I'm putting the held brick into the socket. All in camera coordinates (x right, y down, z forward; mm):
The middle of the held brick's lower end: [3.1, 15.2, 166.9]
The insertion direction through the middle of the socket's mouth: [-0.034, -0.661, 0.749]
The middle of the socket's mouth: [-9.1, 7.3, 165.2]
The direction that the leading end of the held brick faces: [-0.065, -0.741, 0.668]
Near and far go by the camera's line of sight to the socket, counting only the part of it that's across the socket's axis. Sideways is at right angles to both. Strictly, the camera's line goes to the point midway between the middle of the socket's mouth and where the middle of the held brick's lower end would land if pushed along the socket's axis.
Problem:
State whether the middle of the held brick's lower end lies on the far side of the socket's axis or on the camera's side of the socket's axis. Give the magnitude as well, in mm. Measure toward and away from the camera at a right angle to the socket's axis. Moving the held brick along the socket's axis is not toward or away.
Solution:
7.2 mm to the far side

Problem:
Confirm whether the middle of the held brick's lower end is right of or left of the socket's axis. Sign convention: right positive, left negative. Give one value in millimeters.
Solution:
12.0

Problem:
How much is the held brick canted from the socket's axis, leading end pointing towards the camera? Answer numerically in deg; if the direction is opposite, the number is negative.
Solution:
7

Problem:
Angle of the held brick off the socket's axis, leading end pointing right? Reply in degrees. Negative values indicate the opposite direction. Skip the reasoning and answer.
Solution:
-2
